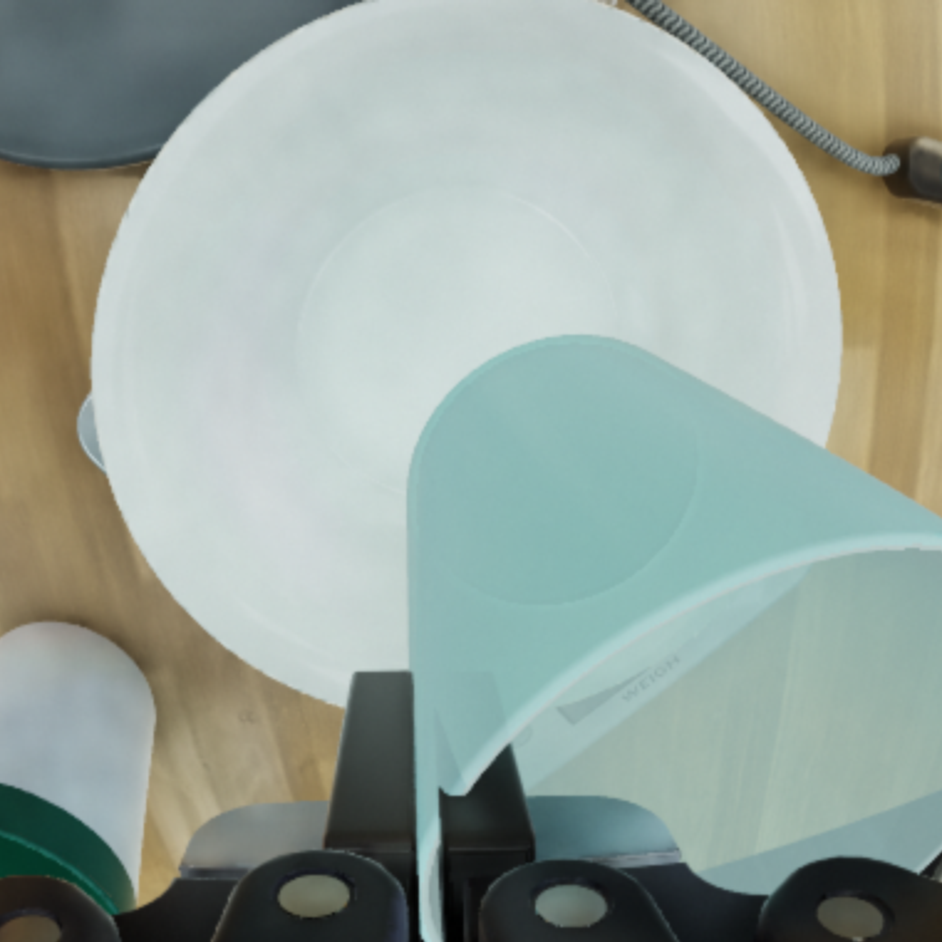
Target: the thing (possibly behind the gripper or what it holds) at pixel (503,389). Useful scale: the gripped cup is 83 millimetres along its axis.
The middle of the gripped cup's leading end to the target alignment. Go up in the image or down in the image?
up

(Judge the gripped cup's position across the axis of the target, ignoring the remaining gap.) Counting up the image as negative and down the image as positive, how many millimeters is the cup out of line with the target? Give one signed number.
+13.8 mm

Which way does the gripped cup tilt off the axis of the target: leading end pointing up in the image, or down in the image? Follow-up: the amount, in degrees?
up, 8°

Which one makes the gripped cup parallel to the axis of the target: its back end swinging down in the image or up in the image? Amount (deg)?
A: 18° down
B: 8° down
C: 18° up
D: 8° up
D
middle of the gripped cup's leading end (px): [560, 480]
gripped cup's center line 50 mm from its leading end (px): [665, 651]
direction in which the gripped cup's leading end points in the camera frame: [-0.23, -0.57, 0.79]
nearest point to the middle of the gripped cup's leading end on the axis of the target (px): [524, 410]
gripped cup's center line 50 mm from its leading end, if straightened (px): [672, 610]
